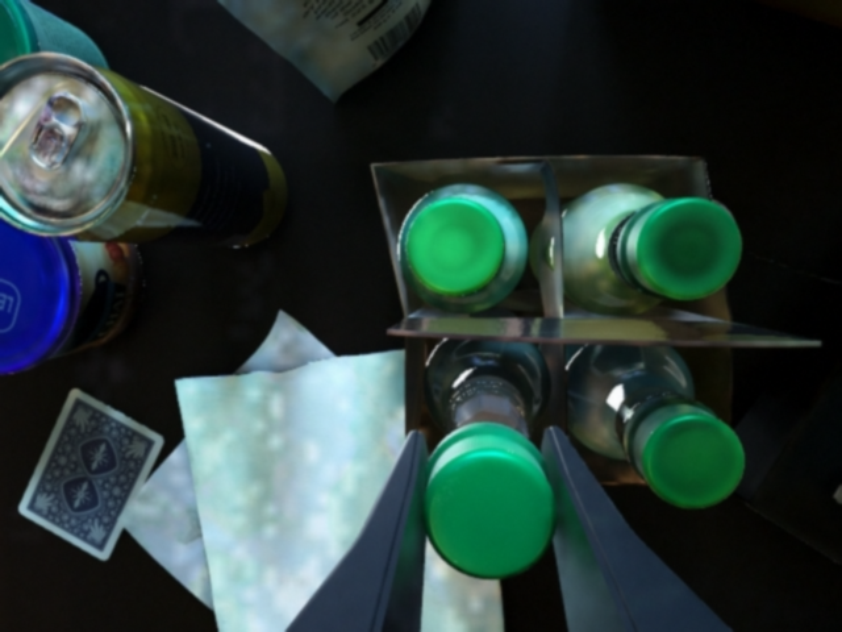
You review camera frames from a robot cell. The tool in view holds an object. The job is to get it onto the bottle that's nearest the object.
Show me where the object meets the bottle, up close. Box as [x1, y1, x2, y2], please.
[380, 330, 590, 540]
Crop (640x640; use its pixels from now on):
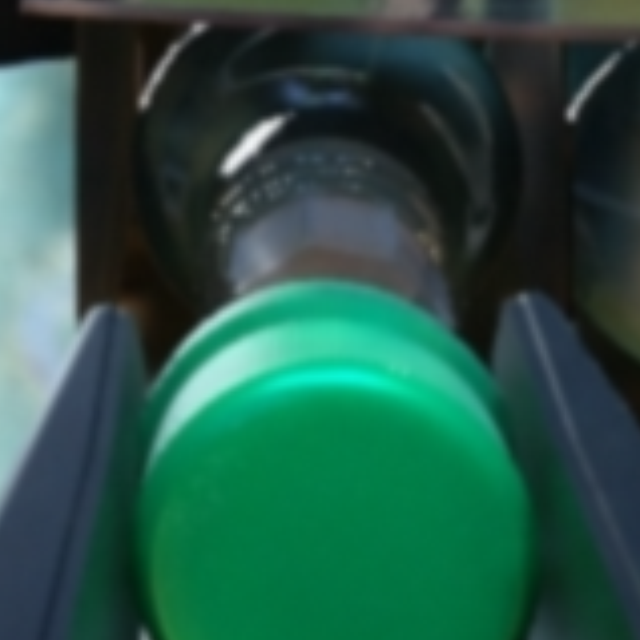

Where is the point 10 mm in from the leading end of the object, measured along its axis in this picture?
(328, 510)

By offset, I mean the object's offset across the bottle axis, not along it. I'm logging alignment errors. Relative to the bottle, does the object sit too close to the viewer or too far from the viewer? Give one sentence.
It sits too close to the viewer.

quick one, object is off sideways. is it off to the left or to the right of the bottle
to the left

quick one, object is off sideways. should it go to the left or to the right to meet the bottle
to the right

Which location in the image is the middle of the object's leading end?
(323, 457)

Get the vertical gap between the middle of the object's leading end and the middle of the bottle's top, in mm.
28.5 mm

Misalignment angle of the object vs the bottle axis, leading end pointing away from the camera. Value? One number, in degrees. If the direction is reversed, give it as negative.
2.2

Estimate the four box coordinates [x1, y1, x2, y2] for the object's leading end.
[142, 278, 507, 634]

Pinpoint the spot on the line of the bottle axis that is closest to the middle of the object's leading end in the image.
(338, 477)

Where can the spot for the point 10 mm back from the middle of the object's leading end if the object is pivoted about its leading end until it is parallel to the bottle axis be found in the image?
(324, 516)

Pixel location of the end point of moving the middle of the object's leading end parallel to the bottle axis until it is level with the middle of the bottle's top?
(320, 331)

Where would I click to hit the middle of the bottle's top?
(332, 348)
